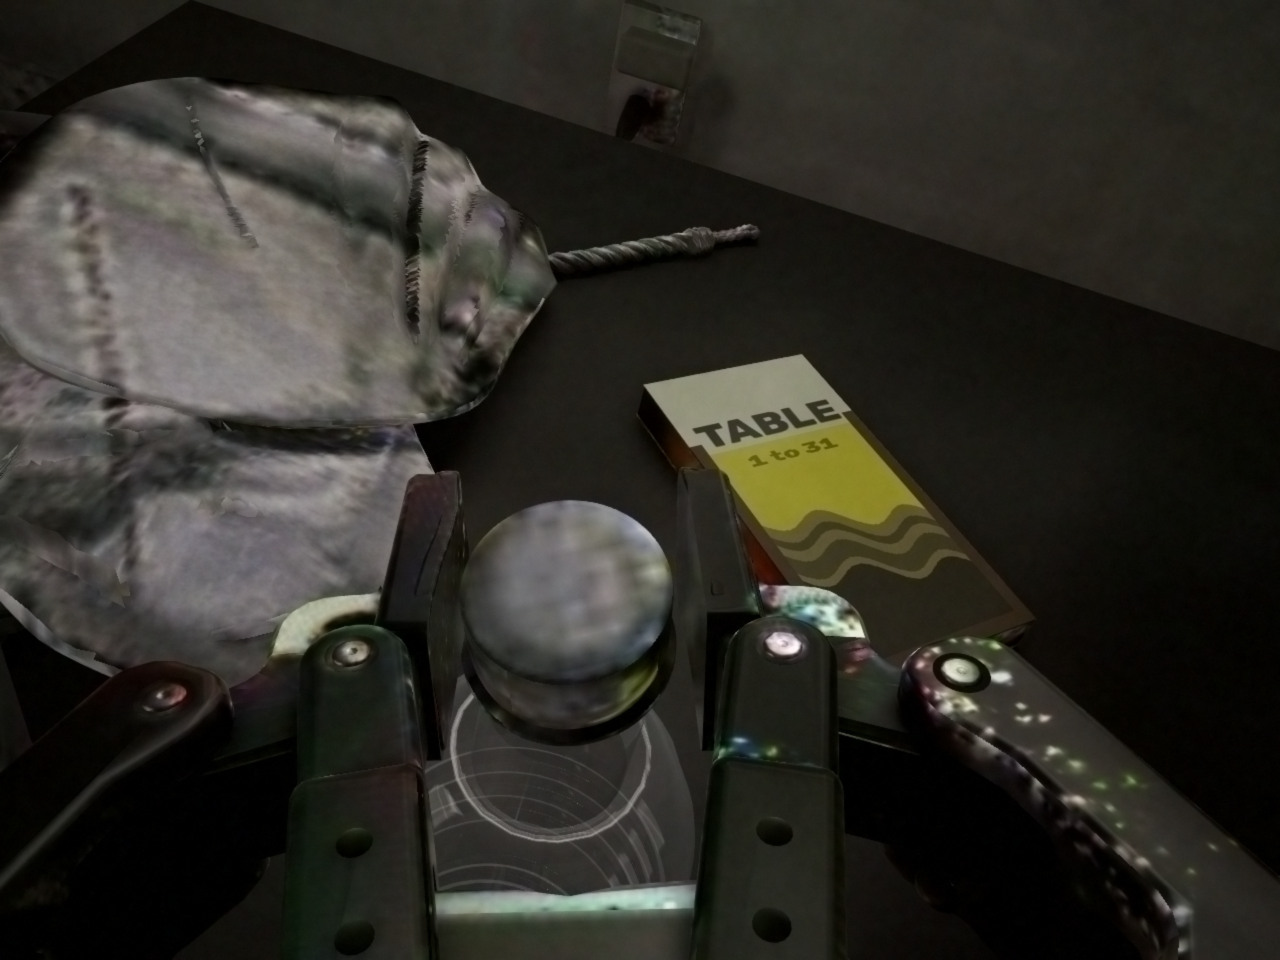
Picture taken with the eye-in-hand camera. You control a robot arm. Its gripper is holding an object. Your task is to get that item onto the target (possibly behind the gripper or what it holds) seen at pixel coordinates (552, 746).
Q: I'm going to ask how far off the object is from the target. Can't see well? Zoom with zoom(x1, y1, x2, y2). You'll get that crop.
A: zoom(270, 460, 770, 960)
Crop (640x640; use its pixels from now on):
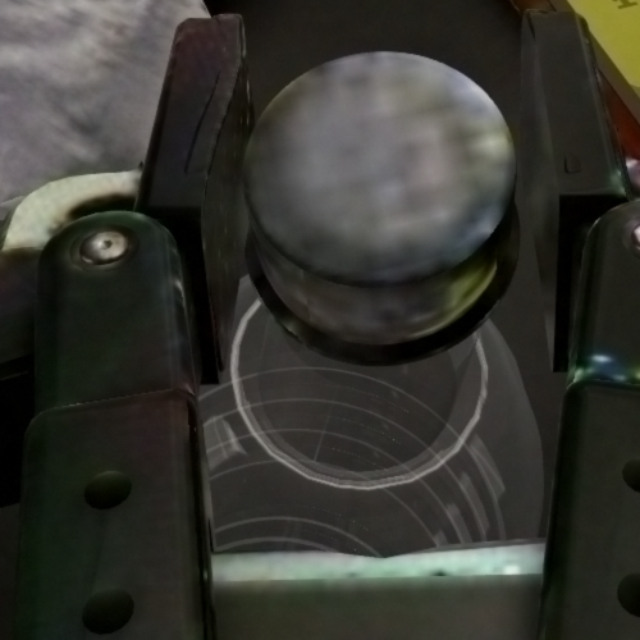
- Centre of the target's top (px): (361, 367)
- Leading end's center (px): (383, 238)
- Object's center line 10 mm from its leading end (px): (380, 196)
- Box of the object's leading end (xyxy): [246, 123, 519, 369]
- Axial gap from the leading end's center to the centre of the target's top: 22.6 mm
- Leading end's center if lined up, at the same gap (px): (388, 263)
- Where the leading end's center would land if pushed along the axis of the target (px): (357, 342)
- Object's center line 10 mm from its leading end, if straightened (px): (396, 186)
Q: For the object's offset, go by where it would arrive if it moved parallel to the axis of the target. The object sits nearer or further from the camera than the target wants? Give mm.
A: Further, 3.3 mm.
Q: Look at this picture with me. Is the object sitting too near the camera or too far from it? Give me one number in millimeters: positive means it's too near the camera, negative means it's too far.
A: -3.3 mm
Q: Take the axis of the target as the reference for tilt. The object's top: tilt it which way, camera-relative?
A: Away from the camera.
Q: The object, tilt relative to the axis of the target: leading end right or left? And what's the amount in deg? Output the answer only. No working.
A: Right, 8°
